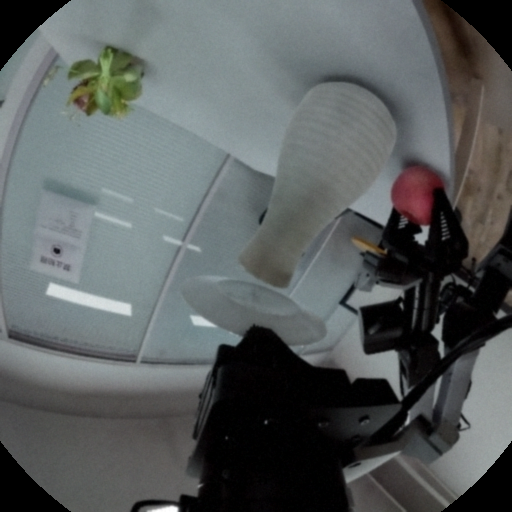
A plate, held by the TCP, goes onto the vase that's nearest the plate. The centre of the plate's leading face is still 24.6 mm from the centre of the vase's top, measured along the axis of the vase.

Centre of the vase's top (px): [262, 271]
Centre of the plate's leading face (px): [258, 295]
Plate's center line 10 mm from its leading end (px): [255, 304]
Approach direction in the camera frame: [0.49, -0.84, -0.23]
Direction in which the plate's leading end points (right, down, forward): [0.30, -0.95, -0.11]
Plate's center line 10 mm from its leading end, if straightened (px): [253, 302]
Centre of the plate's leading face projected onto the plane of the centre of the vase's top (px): [270, 275]
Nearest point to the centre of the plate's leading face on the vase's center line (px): [250, 291]
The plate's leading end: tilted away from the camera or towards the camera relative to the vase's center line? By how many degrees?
Away, 5°
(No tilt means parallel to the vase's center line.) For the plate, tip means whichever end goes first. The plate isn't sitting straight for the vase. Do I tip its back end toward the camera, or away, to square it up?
Away
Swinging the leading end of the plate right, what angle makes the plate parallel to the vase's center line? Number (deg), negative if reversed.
13
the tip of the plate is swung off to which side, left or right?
left
